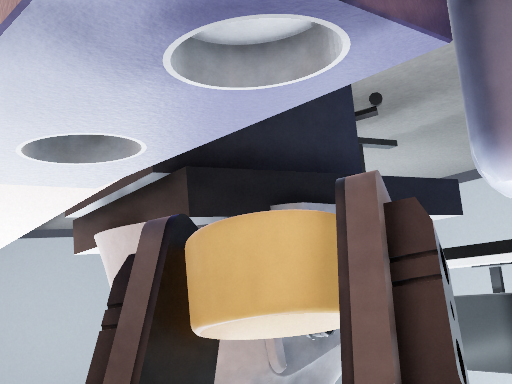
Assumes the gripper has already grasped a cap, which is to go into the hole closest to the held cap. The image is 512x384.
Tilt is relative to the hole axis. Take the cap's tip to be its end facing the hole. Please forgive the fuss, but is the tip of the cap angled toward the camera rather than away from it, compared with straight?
No
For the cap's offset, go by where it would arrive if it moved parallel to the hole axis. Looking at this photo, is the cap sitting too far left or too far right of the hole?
It's sitting too far left.
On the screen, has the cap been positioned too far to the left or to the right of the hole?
It has been positioned too far to the left.
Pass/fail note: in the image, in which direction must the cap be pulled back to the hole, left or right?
Right
